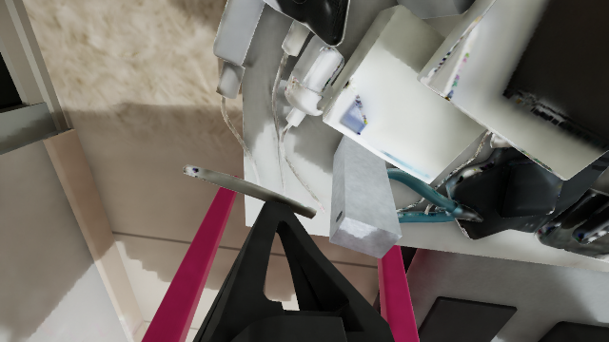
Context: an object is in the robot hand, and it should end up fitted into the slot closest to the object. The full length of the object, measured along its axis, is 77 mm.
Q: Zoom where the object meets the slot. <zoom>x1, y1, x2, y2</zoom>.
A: <zoom>260, 160, 370, 270</zoom>
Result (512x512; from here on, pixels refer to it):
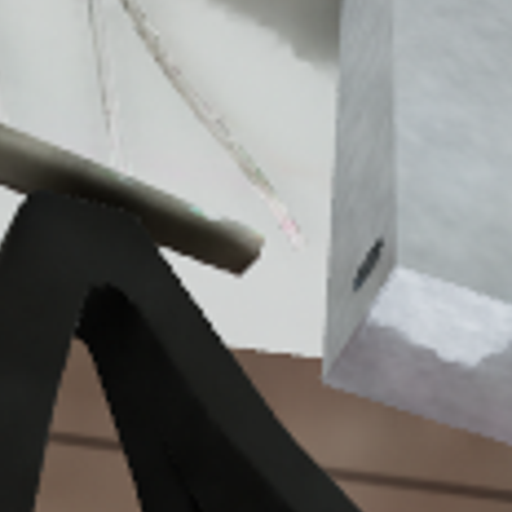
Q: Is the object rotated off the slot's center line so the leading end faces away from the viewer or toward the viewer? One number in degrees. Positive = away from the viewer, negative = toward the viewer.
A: +4
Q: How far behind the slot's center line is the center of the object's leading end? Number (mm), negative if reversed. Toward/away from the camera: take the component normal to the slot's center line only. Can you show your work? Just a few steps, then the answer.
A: Leading end at x=259, y=257, slot at x=367, y=264
Gap along the axis ≈ 14.3 mm
Pushed straight in, it lands at x=364, y=293
Its miss has a component of 5.2 px toward the viewer
Scale that way ≈ 2.22 px/mm
Offset = 5.2 / 2.22 = 2.3 mm
So: -2.3
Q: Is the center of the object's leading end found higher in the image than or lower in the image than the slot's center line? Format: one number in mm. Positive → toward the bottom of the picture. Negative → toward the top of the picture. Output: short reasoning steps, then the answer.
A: Leading end at x=259, y=257, slot at x=367, y=264
Gap along the axis ≈ 14.3 mm
Pushed straight in, it lands at x=364, y=293
Its miss has a component of 27.6 px toward the bottom of the picture
Scale that way ≈ 7.92 px/mm
Offset = 27.6 / 7.92 = 3.5 mm
So: +3.5
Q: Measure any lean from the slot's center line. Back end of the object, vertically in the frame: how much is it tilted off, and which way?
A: 2°, up
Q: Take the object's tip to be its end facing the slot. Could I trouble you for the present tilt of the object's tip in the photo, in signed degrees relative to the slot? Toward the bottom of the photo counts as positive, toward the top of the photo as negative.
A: +2°
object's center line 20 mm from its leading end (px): x=110, y=203
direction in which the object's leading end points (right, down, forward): [0.92, 0.36, 0.17]
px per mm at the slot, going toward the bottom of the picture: 7.8
